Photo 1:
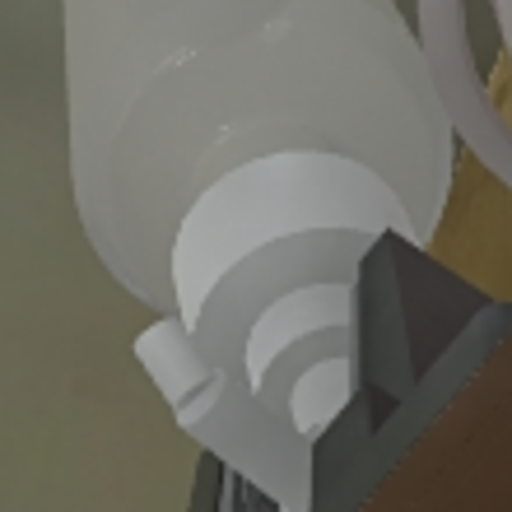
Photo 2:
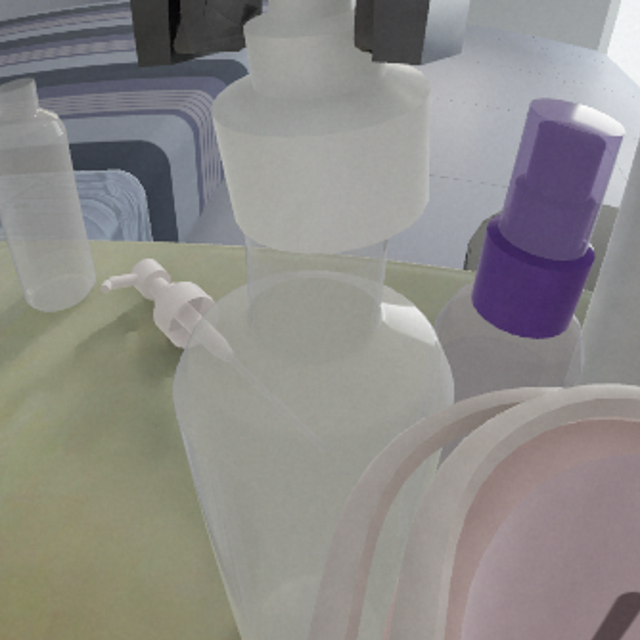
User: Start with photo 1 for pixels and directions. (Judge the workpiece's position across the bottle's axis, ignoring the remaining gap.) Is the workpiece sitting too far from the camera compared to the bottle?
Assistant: No
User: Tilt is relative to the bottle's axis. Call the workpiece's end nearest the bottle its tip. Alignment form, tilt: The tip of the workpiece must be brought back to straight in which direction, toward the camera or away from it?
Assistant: The tip must be brought back 7° away from the camera.
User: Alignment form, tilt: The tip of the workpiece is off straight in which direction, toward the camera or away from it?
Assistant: The tip is off straight by 7° toward the camera.
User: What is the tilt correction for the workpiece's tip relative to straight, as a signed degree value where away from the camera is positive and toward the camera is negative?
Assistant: +7°
